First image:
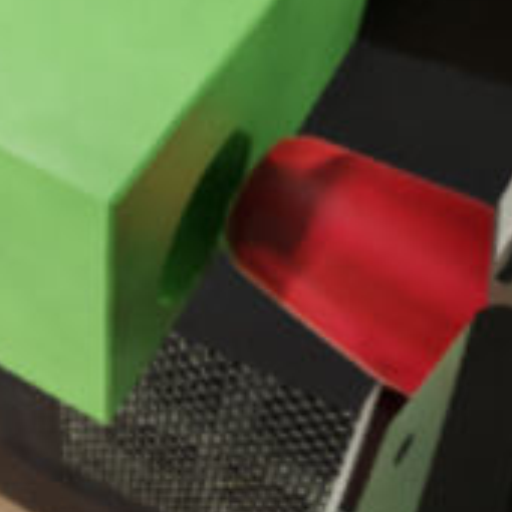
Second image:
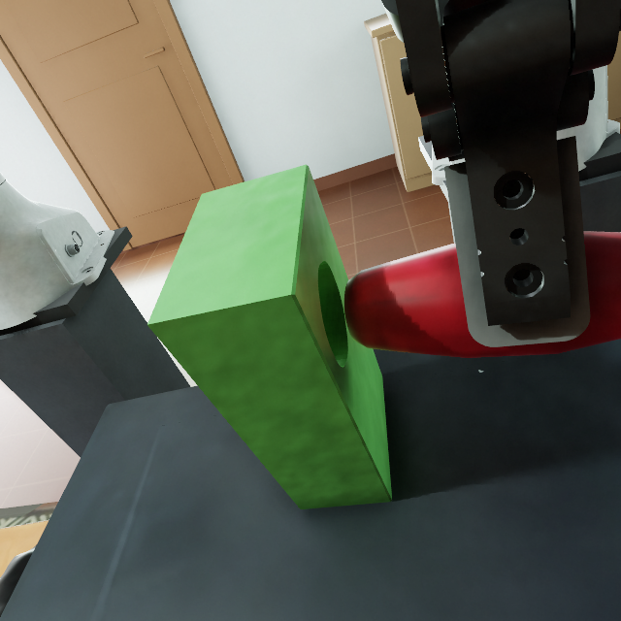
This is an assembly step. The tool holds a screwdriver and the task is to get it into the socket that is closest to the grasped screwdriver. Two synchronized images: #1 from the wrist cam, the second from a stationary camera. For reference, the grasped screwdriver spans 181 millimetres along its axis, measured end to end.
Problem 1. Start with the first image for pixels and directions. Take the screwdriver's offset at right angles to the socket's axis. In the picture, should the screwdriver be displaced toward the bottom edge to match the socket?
Yes

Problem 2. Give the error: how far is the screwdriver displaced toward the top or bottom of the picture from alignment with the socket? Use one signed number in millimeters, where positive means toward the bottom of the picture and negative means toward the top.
-6 mm

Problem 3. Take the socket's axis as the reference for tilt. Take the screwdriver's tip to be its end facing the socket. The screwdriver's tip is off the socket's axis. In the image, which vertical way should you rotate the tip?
Down

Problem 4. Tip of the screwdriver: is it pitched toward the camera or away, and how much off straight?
Toward, 6.2°

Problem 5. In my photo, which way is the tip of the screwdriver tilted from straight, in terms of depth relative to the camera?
Toward the camera

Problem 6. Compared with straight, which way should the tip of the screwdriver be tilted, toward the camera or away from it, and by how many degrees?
Away from the camera, 6.2°
